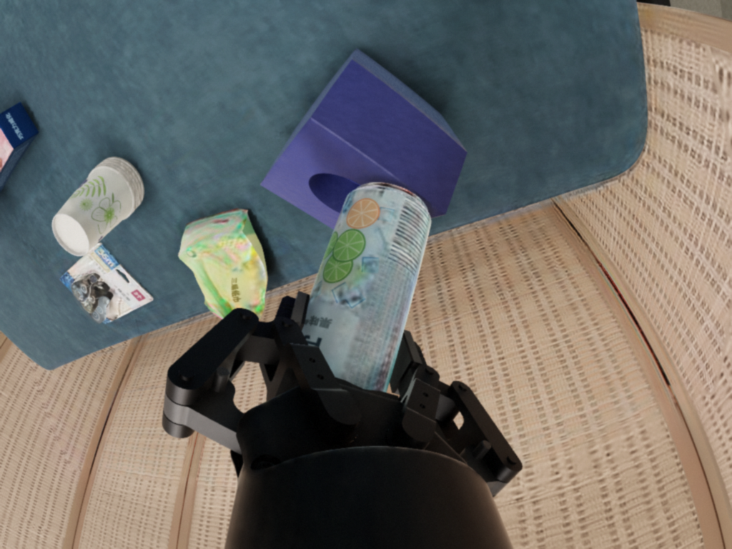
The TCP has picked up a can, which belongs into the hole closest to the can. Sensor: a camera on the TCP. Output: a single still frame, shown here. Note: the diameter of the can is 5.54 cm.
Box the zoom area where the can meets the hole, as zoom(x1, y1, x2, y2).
zoom(260, 120, 610, 470)
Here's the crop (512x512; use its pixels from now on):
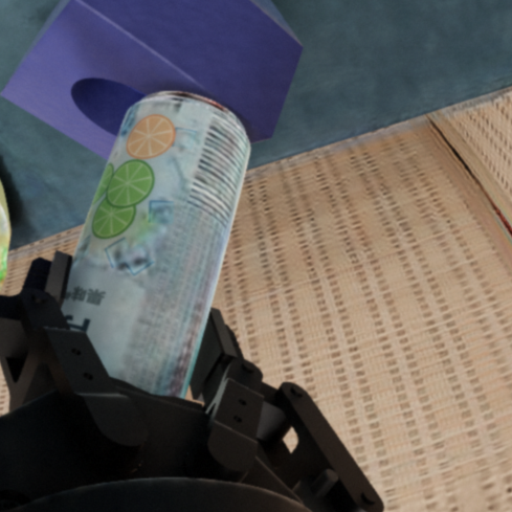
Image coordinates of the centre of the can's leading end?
[190, 126]
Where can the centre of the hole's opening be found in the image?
[125, 115]
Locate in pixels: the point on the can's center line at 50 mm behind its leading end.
[157, 231]
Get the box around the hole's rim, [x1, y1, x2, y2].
[71, 77, 182, 148]
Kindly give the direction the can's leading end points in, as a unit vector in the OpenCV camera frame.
[0.28, -0.90, 0.33]
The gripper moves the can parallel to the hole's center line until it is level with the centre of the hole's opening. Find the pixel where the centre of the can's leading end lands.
[193, 118]
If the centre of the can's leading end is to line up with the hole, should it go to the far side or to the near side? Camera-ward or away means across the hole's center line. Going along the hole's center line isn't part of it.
Far side
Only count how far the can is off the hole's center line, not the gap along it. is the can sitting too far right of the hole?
yes
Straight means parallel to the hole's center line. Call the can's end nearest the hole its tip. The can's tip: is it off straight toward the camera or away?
Away, by 5.4°.
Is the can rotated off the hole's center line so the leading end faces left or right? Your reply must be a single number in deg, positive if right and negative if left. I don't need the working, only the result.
-5.4
